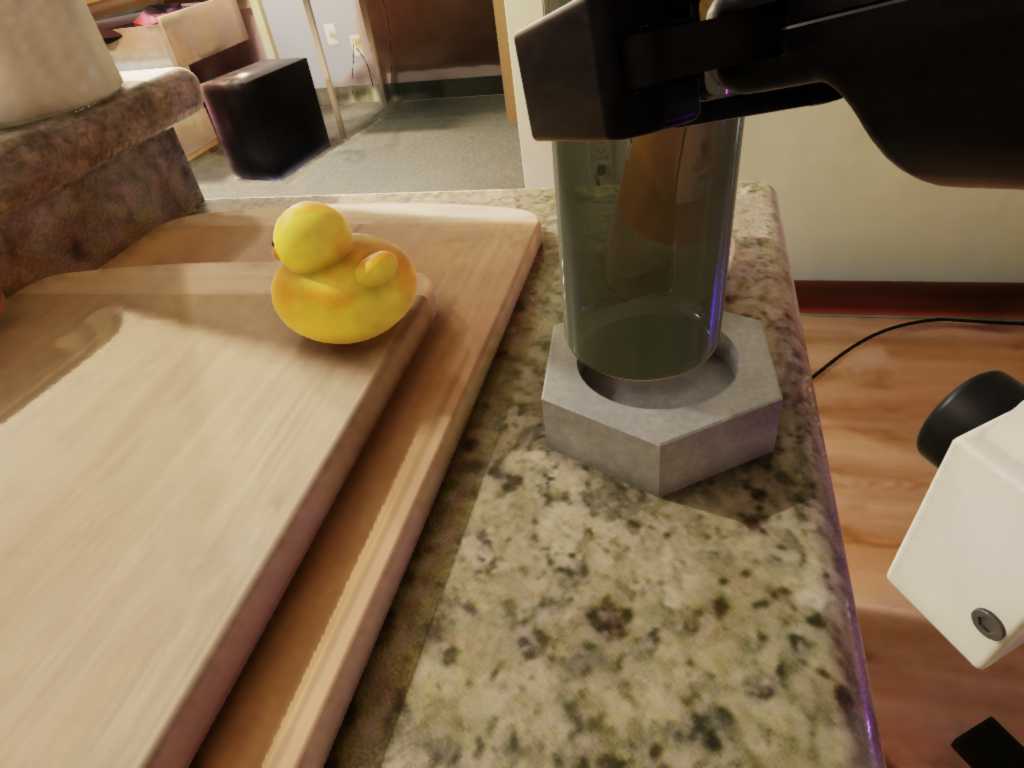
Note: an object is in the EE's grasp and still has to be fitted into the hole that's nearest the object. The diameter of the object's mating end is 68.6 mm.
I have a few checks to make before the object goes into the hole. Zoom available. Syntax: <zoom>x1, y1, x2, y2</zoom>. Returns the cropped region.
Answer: <zoom>380, 60, 800, 480</zoom>
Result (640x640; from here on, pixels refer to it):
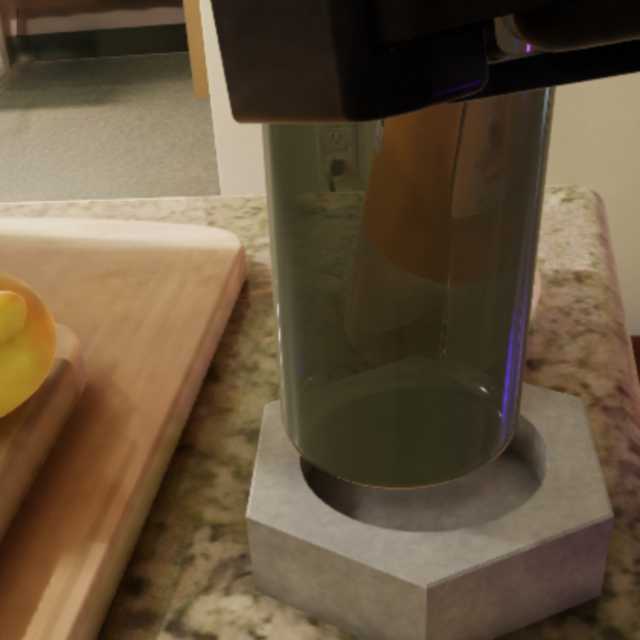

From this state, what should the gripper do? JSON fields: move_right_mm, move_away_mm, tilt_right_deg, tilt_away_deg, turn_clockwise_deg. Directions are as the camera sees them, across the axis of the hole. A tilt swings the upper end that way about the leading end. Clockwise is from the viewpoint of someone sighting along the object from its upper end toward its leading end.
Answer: {"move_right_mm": 6.9, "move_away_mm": -7.3, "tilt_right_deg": -1, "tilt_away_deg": 0, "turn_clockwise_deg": 0}
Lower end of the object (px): (397, 428)
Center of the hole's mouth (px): (421, 453)
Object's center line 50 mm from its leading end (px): (400, 275)
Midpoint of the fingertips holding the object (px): (372, 11)
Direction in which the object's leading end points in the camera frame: [0.11, 0.78, 0.62]
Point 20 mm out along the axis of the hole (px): (422, 396)

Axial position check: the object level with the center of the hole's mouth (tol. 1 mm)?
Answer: No
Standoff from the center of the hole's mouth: 3.7 mm
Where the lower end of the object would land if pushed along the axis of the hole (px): (397, 438)
